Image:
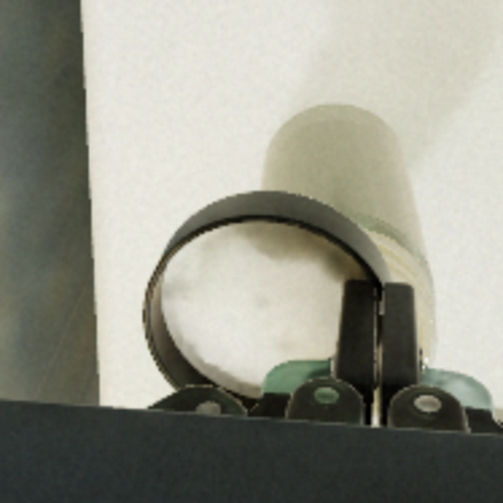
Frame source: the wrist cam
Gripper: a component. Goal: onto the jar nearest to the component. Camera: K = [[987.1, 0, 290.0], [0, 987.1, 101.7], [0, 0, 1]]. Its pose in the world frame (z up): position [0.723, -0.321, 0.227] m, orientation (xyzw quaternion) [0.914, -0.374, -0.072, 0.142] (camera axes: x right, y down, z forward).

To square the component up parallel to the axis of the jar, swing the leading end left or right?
left
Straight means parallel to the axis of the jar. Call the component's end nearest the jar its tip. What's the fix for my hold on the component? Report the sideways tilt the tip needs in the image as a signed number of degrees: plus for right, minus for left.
-5°
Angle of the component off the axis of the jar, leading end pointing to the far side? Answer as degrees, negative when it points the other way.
0
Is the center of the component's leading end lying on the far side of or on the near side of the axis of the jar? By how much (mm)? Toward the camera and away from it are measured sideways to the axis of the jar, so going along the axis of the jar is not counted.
16.1 mm to the near side
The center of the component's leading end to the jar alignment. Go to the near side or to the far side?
far side
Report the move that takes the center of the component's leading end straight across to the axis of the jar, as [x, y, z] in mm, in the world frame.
[-1.1, -21.8, 0.0]
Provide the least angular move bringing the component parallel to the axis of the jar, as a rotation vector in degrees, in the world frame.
[3, 3, 0]
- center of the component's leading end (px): (274, 297)
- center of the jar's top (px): (340, 344)
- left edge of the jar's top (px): (243, 342)
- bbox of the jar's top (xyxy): [244, 258, 437, 425]
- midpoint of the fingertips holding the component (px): (380, 322)
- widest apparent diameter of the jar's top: 193 px
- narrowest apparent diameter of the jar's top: 166 px
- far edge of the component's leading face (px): (274, 399)
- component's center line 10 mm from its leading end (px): (268, 321)
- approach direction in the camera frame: [0.02, -0.31, 0.95]
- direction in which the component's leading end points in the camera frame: [0.11, -0.31, 0.94]
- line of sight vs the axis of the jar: 32°
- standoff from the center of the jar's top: 7.6 mm
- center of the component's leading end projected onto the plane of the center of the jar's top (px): (276, 280)
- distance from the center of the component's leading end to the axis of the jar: 21.8 mm
